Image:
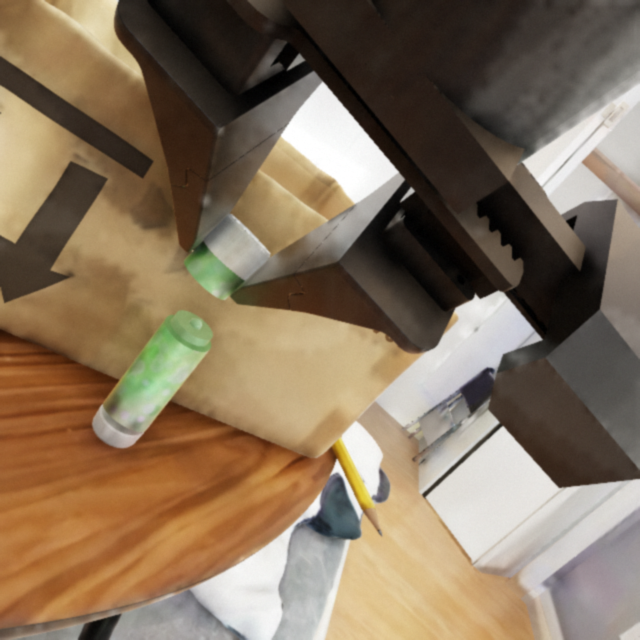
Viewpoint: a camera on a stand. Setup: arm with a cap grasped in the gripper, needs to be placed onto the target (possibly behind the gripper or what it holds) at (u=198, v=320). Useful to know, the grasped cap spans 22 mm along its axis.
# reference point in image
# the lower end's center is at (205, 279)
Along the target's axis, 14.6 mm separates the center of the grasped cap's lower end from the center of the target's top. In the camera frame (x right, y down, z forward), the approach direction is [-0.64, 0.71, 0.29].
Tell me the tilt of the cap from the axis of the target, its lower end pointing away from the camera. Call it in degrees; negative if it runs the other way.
-7
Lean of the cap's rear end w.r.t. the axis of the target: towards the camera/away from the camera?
away
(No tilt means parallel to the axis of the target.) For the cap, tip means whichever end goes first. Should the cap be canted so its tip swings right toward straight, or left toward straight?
Right
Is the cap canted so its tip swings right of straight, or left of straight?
Left
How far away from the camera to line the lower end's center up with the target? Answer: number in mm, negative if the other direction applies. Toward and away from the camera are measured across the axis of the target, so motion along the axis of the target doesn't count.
+3
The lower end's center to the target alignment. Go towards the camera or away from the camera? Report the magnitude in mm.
away, 3 mm
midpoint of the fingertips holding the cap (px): (211, 265)
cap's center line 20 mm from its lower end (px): (248, 237)
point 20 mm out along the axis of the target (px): (232, 277)
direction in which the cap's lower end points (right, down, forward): [-0.73, 0.67, 0.14]
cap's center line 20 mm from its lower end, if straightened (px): (241, 233)
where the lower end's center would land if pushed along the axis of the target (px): (180, 311)
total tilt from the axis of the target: 10 deg
